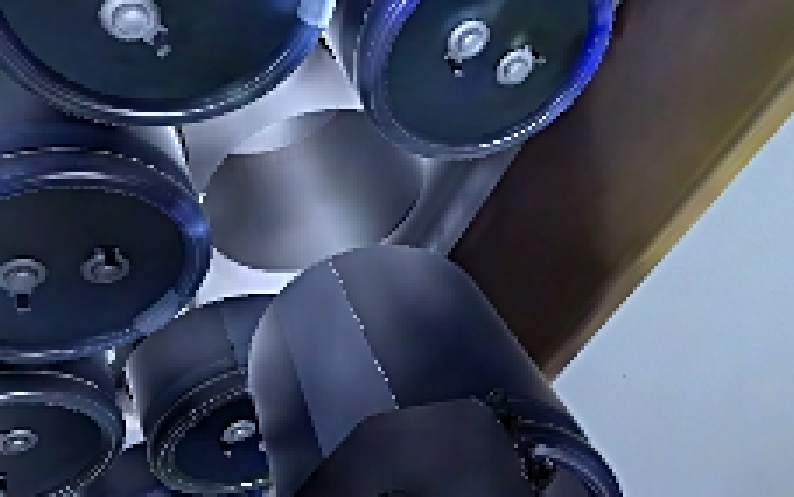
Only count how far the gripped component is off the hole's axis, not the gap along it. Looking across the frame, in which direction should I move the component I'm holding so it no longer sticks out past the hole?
To the right.
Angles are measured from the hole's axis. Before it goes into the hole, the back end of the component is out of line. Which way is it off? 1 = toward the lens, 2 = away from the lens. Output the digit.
1
